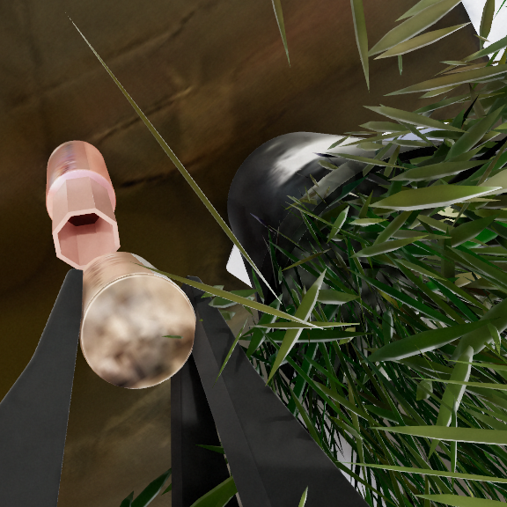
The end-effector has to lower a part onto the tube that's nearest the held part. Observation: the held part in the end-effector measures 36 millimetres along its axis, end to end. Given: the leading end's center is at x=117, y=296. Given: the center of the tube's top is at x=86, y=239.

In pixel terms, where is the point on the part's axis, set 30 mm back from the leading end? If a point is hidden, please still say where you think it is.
x=135, y=325

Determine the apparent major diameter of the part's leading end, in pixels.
92 px

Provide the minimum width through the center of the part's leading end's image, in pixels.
88 px

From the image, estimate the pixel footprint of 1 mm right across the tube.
3.3

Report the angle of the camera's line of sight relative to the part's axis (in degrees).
14.6 degrees

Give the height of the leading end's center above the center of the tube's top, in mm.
16.3 mm

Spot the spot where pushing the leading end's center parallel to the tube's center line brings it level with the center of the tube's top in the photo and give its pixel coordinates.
x=112, y=270

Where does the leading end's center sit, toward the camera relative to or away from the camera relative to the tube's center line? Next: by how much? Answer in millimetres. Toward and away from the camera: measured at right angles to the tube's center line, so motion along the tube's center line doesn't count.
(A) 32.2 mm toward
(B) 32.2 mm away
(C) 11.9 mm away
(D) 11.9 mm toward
C

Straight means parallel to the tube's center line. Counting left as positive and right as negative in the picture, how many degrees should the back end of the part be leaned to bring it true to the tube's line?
4.0°

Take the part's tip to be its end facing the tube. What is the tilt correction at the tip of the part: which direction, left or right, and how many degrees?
Right, 4.0°

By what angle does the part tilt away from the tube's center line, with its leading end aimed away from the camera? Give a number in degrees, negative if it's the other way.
17.2

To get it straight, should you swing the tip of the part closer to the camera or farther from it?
closer

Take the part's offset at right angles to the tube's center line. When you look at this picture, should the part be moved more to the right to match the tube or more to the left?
left

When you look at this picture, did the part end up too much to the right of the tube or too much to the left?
right
